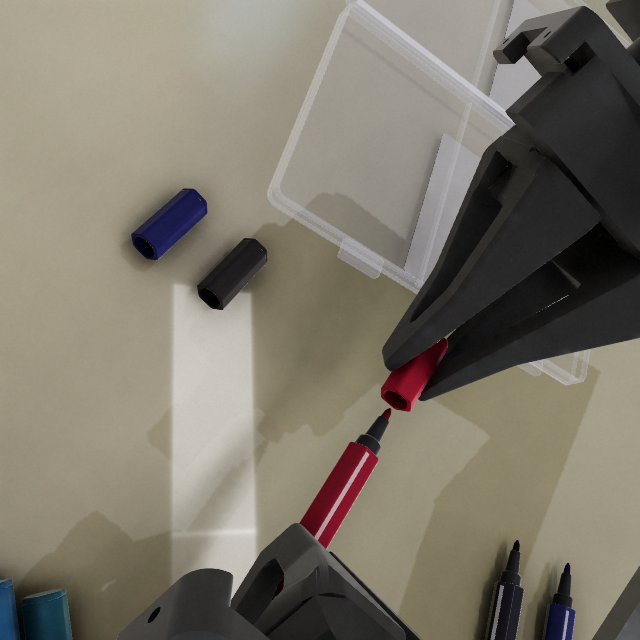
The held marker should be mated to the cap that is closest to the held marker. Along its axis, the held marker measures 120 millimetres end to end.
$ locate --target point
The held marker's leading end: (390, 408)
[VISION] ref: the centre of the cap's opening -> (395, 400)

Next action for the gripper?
Move the held marker 1.7 mm closer to the camera. Then slide it straight in.
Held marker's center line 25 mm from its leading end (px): (351, 473)
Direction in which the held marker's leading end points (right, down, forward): [0.51, -0.69, 0.51]
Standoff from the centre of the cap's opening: 2.4 mm
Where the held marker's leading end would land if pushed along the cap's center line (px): (394, 402)
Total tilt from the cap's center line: 1°
